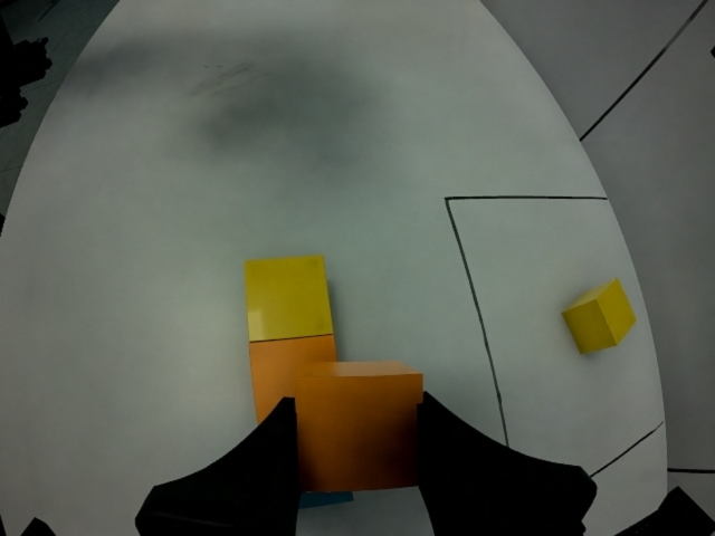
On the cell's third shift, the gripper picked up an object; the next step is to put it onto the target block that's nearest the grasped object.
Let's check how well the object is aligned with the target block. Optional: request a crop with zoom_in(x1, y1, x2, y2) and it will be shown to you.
zoom_in(240, 230, 530, 520)
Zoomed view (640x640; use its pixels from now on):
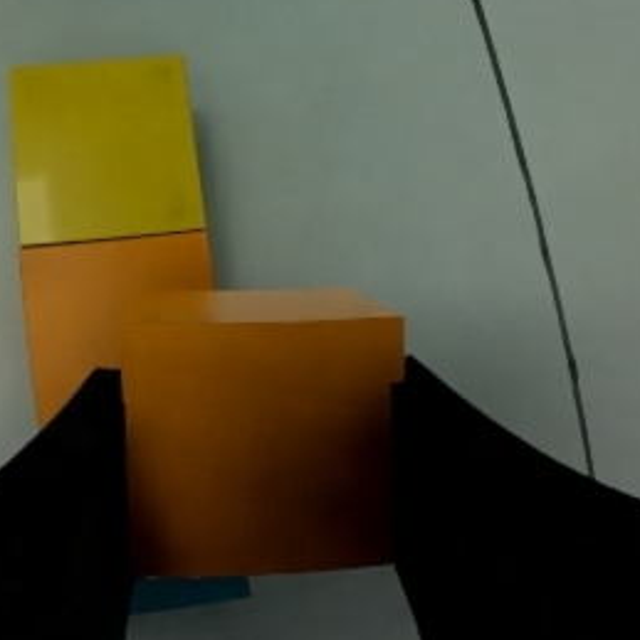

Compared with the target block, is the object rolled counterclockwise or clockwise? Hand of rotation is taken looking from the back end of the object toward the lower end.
clockwise

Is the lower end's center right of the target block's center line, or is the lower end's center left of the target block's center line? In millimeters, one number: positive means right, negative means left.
24

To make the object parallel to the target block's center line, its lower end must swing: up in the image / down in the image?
down

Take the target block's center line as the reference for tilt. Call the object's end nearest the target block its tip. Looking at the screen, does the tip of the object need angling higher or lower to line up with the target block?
Lower

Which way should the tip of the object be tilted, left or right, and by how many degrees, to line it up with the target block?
Left, 6 degrees

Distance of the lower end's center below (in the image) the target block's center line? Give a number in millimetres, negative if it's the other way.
11

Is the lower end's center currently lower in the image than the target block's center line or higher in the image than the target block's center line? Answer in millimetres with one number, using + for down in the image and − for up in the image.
11
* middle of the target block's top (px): [124, 335]
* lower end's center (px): [246, 390]
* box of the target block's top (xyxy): [16, 228, 236, 441]
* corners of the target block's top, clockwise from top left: [16, 247], [208, 228], [236, 418], [39, 441]
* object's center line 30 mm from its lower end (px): [260, 436]
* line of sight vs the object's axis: 15 deg
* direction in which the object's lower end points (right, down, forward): [-0.08, 0.17, 0.98]
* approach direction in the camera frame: [-0.19, 0.35, 0.92]
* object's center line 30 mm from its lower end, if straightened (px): [280, 400]
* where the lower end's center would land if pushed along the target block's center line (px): [238, 387]
